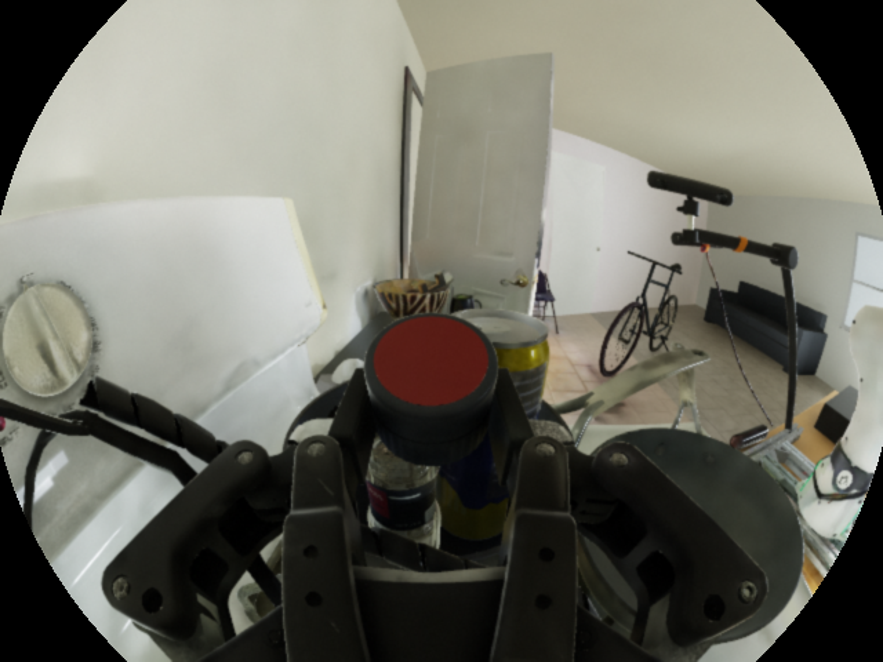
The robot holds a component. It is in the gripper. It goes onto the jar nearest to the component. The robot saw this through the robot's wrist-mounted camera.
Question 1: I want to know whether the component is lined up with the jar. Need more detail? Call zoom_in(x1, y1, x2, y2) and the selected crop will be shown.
zoom_in(260, 200, 620, 560)
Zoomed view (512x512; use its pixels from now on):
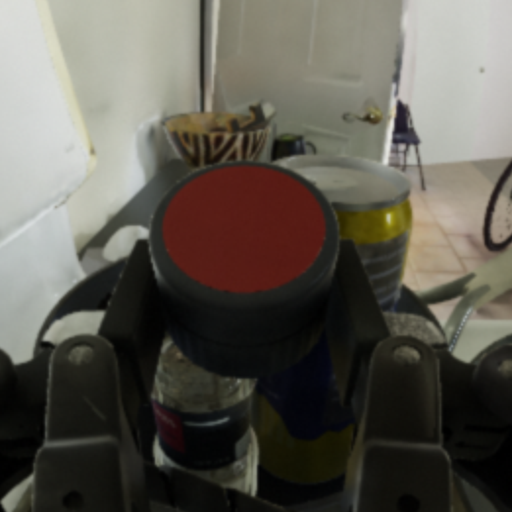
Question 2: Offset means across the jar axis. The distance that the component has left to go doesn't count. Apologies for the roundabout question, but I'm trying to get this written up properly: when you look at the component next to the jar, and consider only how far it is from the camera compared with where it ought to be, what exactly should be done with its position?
Move it farther from the camera
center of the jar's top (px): [197, 338]
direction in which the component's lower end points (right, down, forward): [-0.02, 0.70, 0.72]
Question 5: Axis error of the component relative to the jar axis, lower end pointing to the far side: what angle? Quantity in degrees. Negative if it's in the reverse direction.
25.5
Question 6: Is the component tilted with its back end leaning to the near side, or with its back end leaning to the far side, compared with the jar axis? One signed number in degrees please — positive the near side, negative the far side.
25.5
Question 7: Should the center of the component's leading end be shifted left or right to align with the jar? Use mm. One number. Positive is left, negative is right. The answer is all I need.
14.4
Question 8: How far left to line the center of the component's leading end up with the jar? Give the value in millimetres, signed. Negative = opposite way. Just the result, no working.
14.4
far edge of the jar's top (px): [198, 309]
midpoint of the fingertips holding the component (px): [245, 270]
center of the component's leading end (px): [245, 302]
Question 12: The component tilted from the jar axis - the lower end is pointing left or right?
right
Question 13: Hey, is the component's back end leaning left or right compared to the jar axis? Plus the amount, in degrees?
left, 2.5°
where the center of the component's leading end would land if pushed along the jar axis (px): [244, 374]
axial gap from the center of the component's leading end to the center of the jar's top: 27.0 mm
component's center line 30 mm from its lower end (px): [244, 233]
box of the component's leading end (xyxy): [163, 237, 326, 379]
